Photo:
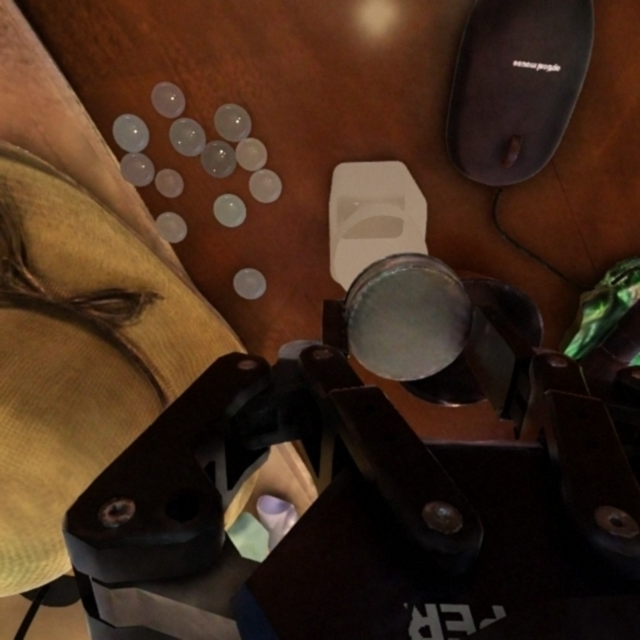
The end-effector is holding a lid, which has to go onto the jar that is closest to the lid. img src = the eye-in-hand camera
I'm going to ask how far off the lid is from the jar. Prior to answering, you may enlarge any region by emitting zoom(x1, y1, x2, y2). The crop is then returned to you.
zoom(290, 120, 540, 370)
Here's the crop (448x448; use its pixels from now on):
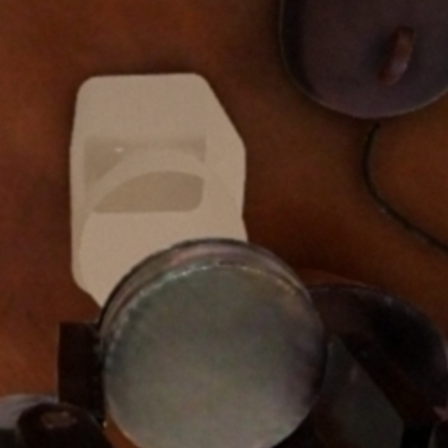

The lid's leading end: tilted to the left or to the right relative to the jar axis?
left

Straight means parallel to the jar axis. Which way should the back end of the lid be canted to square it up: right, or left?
It should be canted left.

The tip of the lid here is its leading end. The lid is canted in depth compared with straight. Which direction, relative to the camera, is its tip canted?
Away from the camera

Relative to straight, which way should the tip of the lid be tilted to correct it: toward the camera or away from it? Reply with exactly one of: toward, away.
toward

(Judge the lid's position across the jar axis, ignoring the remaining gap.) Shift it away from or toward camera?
Toward

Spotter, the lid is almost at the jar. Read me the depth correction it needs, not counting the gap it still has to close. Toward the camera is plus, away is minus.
+7.5 mm

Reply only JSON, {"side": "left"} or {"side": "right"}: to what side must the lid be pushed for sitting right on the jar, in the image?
{"side": "left"}

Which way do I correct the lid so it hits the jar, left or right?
left
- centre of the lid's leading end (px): (203, 345)
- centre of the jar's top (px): (162, 253)
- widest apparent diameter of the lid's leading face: 226 px
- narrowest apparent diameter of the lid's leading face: 200 px
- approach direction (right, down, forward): [0.04, -0.48, 0.88]
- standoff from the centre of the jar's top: 31.7 mm
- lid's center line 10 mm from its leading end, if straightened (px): (209, 370)
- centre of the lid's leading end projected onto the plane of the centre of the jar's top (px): (187, 279)
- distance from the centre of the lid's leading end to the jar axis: 8.7 mm
